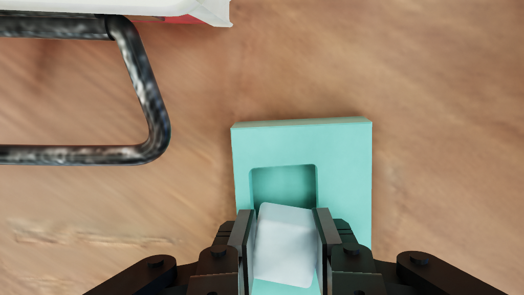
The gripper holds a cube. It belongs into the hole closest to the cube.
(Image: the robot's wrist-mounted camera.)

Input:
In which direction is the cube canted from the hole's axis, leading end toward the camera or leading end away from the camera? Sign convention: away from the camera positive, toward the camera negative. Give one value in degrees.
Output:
1
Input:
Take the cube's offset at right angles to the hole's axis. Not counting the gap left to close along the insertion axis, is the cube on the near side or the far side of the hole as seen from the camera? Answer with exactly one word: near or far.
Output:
far
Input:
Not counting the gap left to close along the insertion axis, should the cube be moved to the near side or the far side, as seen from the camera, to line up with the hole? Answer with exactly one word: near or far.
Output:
near
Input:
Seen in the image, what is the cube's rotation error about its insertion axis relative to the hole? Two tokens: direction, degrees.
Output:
clockwise 14
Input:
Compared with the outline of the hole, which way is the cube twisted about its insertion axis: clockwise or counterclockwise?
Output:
It's twisted clockwise.
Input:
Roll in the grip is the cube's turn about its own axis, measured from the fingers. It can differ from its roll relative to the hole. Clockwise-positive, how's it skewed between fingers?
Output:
+14°
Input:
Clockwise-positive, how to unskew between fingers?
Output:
-14°
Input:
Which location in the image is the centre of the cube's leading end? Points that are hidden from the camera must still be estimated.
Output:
(283, 231)
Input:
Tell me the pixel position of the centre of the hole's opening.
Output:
(284, 199)
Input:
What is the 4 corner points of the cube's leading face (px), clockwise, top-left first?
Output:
(261, 198), (318, 210), (305, 264), (250, 253)
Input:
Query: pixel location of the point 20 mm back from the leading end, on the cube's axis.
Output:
(283, 253)
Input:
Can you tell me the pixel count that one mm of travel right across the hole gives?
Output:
2.3
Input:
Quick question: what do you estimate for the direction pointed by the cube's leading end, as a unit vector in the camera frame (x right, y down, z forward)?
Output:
[0.05, -0.20, 0.98]
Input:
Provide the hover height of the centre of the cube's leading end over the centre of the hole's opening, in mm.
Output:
4.4 mm
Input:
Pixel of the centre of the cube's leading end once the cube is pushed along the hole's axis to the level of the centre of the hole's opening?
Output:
(283, 227)
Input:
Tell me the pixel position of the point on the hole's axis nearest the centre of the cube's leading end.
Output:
(284, 203)
